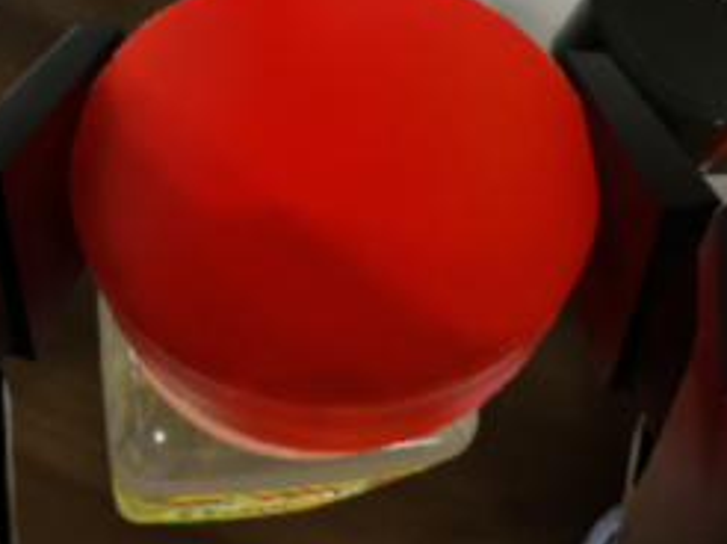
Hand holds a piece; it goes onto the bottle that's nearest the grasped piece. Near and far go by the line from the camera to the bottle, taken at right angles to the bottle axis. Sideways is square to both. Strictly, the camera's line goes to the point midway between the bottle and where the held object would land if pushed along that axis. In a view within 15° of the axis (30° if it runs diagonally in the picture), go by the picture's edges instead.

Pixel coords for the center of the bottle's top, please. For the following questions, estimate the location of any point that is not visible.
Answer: [302, 276]

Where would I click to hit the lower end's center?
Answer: [331, 230]

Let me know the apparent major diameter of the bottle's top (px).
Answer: 370 px

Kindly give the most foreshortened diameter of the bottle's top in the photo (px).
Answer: 326 px

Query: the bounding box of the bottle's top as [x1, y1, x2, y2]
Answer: [113, 121, 475, 458]

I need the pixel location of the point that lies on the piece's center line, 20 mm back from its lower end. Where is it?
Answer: [337, 136]

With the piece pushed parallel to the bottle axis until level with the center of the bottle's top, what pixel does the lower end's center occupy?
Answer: [301, 280]

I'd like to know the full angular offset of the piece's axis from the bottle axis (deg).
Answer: 13°
